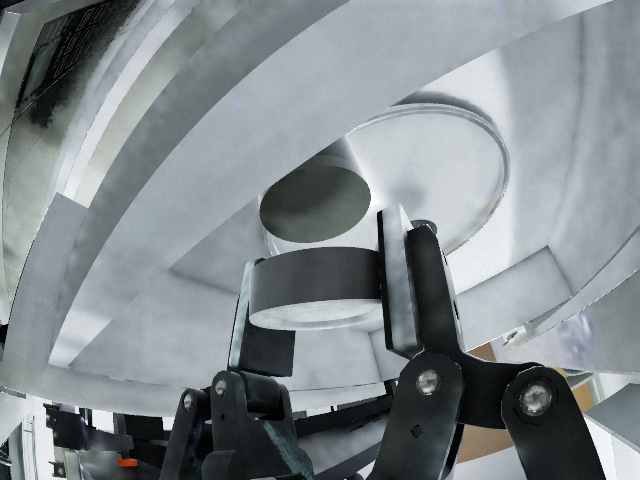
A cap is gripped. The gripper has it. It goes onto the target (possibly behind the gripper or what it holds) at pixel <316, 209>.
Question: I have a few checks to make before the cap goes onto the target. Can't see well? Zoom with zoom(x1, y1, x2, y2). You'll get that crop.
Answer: zoom(130, 100, 430, 400)
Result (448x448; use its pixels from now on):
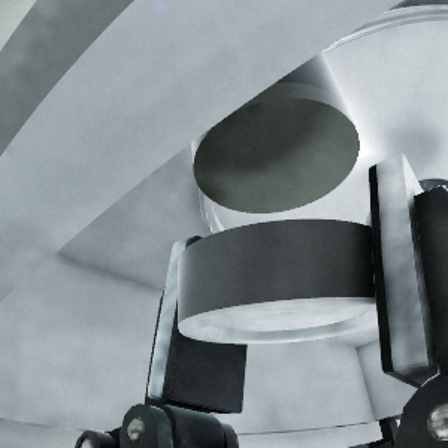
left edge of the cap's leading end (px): (183, 271)
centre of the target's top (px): (278, 164)
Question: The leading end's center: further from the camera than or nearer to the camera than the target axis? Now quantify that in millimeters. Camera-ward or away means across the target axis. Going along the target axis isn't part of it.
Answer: 4 mm nearer
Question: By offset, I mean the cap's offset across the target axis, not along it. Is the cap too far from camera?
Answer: No
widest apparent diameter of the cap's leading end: 213 px
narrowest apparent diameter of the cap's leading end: 68 px
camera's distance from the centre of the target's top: 9.9 cm
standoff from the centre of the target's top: 28 mm
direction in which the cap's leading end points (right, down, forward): [-0.08, -0.90, 0.43]
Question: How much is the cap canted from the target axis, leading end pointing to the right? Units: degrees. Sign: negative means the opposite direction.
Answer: 7
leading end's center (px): (285, 262)
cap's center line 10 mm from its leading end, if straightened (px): (295, 309)
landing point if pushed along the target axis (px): (262, 155)
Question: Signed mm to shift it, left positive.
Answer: -3 mm
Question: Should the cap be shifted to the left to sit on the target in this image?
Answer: No
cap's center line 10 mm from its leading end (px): (290, 313)
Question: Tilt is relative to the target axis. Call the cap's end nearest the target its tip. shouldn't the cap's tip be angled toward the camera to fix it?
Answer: no
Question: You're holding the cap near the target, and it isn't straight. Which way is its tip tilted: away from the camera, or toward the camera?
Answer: toward
